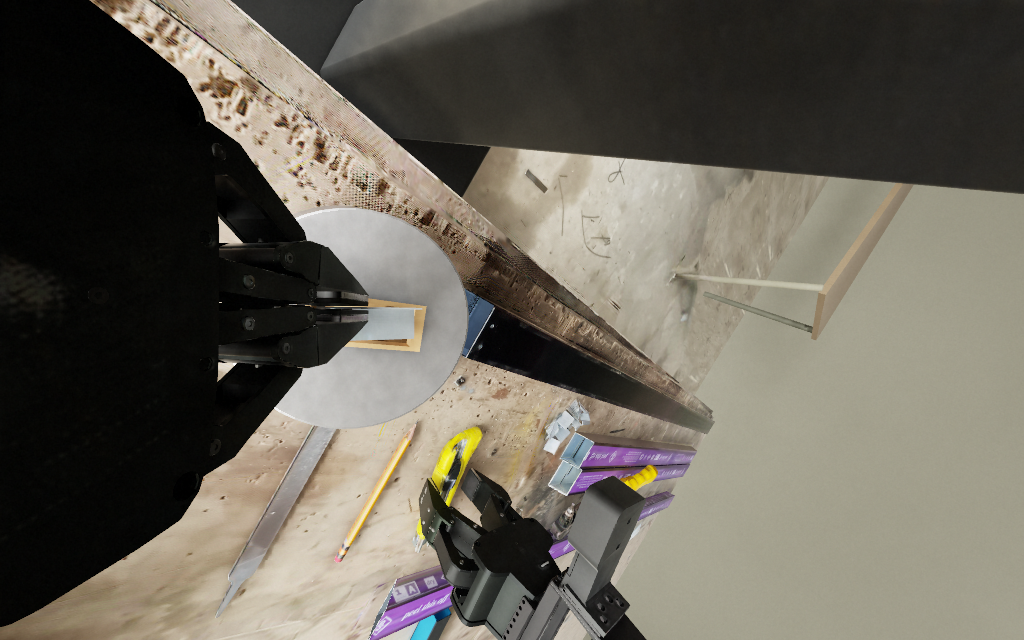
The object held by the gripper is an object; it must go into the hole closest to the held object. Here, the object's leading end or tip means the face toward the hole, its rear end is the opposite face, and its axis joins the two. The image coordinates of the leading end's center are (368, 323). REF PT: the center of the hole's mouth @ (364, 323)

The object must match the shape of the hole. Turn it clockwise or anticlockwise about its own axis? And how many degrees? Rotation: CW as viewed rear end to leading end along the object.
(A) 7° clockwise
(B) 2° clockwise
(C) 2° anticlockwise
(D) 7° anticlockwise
A
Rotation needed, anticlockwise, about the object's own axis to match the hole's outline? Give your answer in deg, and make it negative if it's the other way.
-7
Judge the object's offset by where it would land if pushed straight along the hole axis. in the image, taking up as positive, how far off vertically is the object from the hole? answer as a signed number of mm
+1 mm
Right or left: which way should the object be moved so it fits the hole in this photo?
left
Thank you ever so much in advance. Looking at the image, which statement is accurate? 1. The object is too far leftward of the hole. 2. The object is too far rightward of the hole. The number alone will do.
2
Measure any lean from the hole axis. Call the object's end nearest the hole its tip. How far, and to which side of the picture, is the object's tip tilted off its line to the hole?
3° to the left
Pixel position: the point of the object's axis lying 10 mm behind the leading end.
(371, 324)
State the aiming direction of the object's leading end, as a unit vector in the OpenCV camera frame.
[-0.50, -0.03, 0.86]
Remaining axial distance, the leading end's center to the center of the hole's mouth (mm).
Can't tell exactly from nearly end-on: probably 0 to 19 mm. A side view would help.
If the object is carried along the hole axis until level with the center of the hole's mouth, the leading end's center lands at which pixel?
(366, 320)
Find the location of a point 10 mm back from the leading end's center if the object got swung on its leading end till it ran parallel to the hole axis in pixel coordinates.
(370, 326)
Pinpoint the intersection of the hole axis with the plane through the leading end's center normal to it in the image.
(366, 326)
